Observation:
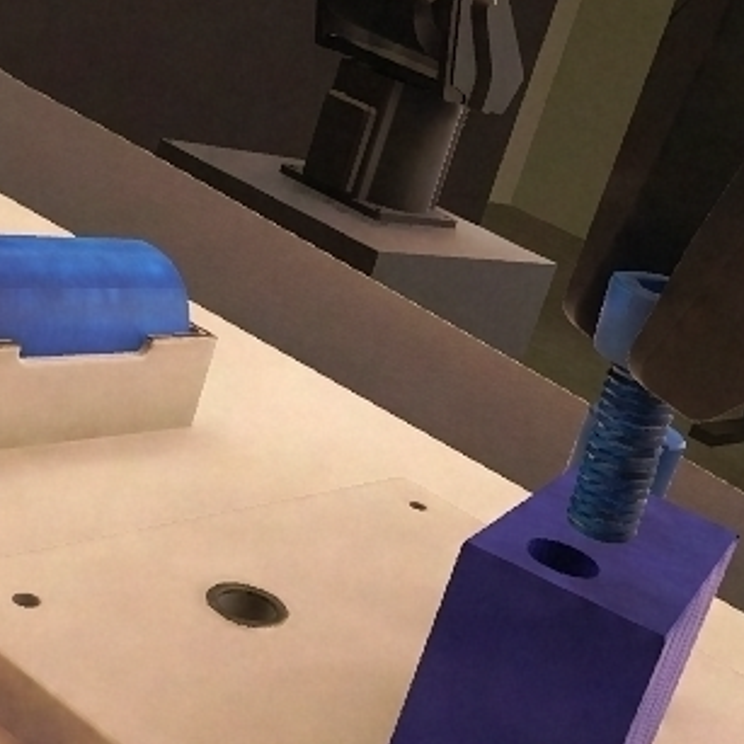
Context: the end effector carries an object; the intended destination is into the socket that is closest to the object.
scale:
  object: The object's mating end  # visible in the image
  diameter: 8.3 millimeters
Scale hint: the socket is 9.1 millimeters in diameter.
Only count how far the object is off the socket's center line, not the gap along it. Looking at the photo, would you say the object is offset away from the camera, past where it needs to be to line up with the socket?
No
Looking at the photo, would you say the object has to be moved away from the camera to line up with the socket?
Yes
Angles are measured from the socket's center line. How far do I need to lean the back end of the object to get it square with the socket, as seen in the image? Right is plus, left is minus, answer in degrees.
5°
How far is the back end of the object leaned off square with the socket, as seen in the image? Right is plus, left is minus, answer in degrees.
-5°
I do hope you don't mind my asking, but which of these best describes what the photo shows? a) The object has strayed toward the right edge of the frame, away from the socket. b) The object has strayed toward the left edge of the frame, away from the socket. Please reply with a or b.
a
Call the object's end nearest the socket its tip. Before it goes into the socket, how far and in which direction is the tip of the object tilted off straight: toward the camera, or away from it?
4° away from the camera
